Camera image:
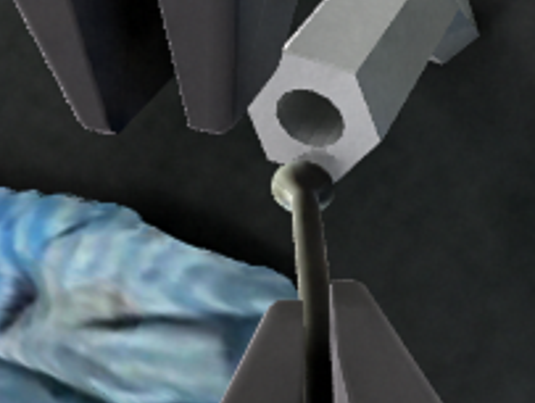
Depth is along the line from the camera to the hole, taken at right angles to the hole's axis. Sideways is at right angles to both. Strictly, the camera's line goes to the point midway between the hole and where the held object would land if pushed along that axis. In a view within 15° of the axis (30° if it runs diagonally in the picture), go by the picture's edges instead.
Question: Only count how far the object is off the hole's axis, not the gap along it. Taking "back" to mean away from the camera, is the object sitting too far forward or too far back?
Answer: too far back
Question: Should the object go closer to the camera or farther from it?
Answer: Closer
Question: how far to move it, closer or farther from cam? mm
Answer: closer, 7.0 mm
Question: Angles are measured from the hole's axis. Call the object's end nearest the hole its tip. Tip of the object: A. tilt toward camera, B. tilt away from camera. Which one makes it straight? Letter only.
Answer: A
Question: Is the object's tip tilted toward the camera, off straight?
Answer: No.
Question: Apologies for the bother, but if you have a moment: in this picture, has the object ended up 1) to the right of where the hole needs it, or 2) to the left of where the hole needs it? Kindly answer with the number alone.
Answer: 1
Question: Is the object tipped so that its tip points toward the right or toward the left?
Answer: Its tip points toward the left.
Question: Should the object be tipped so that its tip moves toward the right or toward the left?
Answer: Its tip should move toward the right.
